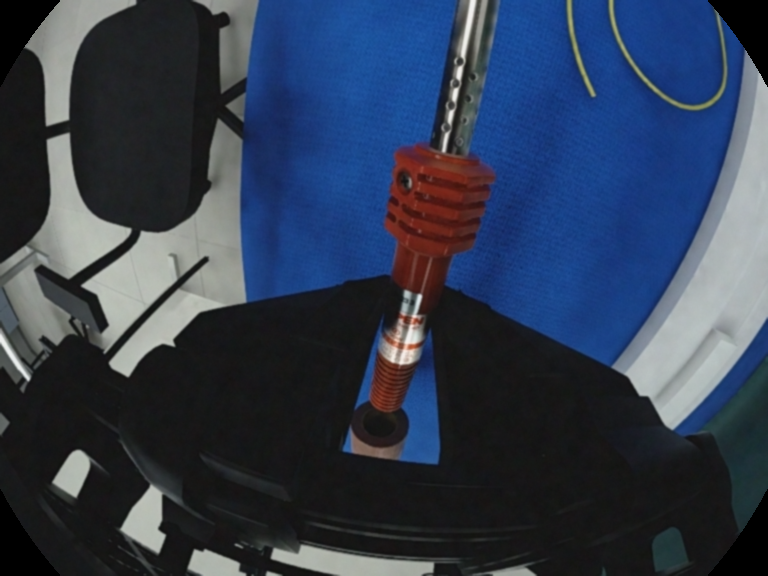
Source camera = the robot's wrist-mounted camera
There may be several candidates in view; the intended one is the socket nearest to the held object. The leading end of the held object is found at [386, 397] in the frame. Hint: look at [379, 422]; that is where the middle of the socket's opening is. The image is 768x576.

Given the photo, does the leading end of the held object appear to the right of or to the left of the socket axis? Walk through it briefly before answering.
Leading end at [386, 397], socket at [379, 422]
Gap along the axis ≈ 24.2 mm
Pushed straight in, it lands at [383, 422]
Its miss has a component of 3.5 px to the right
Scale that way ≈ 1.85 px/mm
Offset = 3.5 / 1.85 = 1.9 mm
=> Right

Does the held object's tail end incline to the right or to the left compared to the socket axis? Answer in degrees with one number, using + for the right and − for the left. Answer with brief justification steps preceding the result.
Leading end at [386, 397]
50 mm back along its center line: [405, 327]
If it were straight, that would be at [396, 317]
The difference has a component of 10.3 px to the right
At about 2.74 px/mm, that's 10.3 / 2.74 = 3.8 mm
Its tail end leans asin(3.8 / 50) = 4° that way, so its leading end points to the left
=> +4

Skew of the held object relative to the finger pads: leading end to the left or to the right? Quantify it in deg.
0°

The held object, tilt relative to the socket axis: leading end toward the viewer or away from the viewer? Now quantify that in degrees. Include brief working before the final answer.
If it were straight, the held object would be seen about 36° from end-on
It's seen about 31° from end-on
Its tail end leans 36 - 31 = 5° toward the viewer, so its leading end points away from the viewer
=> Away, 5°

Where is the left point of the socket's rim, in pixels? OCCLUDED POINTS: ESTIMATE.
[363, 420]

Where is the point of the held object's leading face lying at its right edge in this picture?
[403, 399]

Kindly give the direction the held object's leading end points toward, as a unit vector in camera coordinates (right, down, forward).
[-0.13, 0.77, 0.62]

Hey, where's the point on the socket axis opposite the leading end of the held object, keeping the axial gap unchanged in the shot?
[382, 396]
